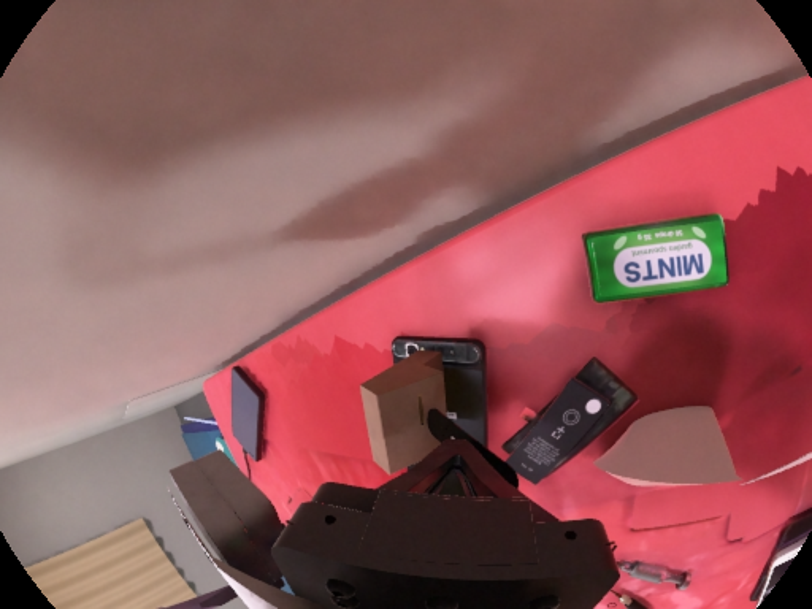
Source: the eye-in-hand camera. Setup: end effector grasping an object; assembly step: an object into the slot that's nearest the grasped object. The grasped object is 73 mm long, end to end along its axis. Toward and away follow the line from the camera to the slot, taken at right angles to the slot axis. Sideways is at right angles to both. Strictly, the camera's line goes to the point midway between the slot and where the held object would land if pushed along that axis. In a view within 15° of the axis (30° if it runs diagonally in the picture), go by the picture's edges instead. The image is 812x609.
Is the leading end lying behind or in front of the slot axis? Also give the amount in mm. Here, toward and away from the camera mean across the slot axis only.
3.6 mm behind
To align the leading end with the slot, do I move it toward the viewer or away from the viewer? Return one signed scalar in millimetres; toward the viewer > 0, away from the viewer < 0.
3.6
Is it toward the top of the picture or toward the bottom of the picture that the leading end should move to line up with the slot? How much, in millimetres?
1.0 mm up
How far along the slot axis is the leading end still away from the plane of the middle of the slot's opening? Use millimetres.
3.5 mm
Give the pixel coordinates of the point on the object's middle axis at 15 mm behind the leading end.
(442, 428)
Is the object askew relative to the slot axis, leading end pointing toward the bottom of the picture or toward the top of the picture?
Up
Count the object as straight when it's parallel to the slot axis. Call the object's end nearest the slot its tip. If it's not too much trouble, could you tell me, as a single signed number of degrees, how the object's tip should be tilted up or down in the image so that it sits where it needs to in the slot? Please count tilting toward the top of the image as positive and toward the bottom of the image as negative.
-9.0°
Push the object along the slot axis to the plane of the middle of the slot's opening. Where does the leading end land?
(424, 414)
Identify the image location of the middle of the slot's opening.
(421, 411)
